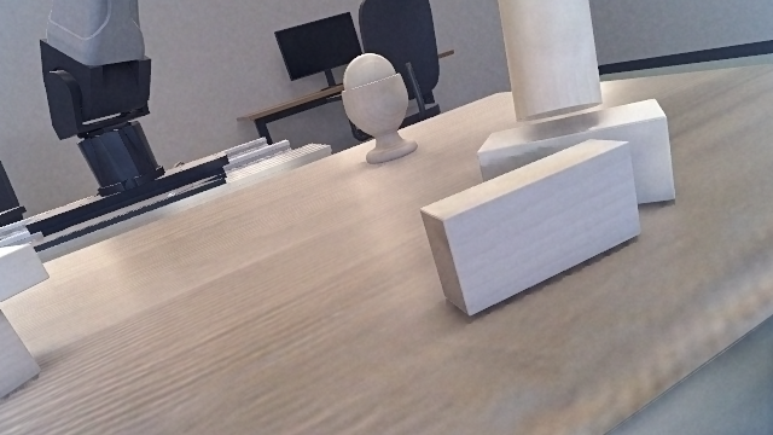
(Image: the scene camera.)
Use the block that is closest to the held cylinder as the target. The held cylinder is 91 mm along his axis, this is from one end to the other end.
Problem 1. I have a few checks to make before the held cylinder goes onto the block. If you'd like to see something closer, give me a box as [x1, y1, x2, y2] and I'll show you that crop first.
[373, 0, 773, 400]
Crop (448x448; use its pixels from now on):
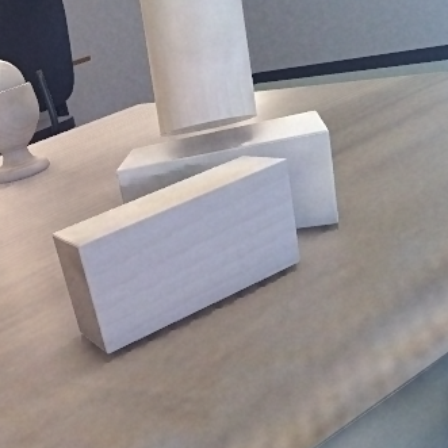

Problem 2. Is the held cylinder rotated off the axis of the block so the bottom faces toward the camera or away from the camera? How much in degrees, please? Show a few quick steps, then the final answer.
If it were straight, the held cylinder would be seen about 79° from end-on
It's seen about 94° from end-on
Its upper end leans 94 - 79 = 15° away from the camera, so its bottom points toward the camera
Answer: Toward, 15°

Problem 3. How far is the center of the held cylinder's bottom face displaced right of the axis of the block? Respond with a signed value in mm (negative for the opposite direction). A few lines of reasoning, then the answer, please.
Bottom at [207, 126], block at [214, 140]
Gap along the axis ≈ 5.2 mm
Pushed straight on, it lands at [210, 141]
Its miss has a component of 5.1 px left
Scale that way ≈ 3.27 px/mm
Offset = 5.1 / 3.27 = 1.6 mm
Answer: -1.6
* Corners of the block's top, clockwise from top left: [131, 148], [317, 109], [329, 128], [114, 170]
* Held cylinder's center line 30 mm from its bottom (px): [193, 33]
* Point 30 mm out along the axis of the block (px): [198, 47]
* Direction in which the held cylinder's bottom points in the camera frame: [0.18, 0.98, 0.07]
